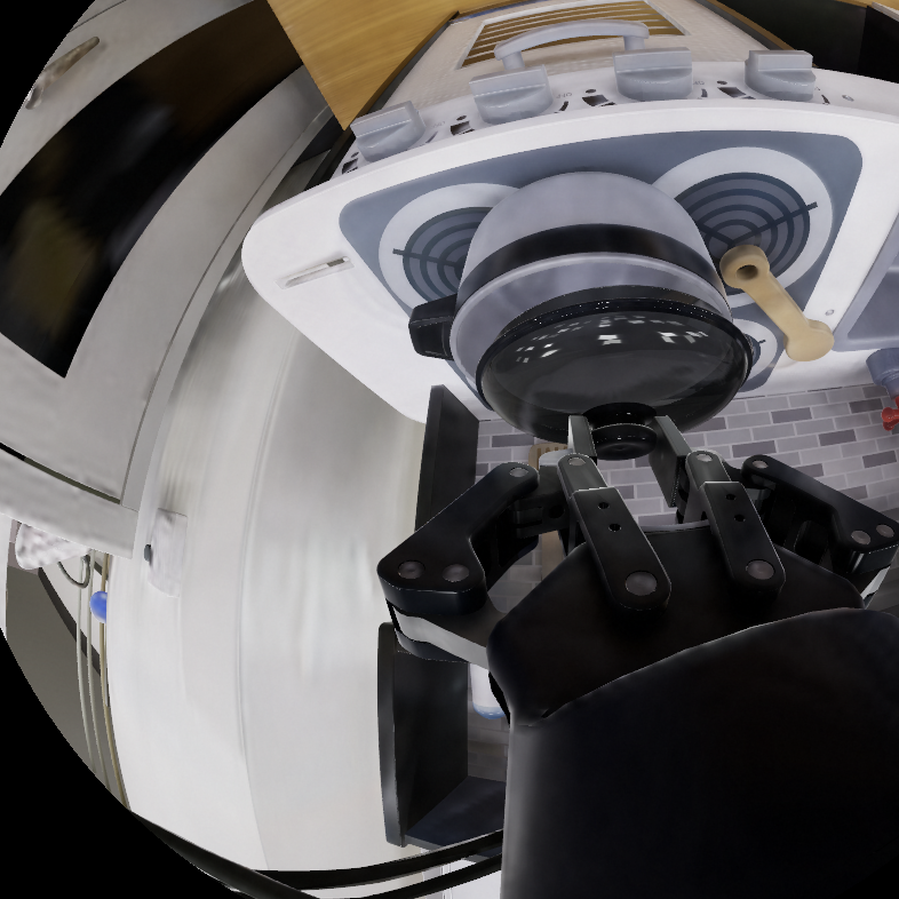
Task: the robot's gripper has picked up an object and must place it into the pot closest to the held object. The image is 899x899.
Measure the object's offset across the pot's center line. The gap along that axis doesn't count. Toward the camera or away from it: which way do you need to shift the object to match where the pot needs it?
Toward
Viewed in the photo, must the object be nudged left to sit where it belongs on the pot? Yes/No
Yes
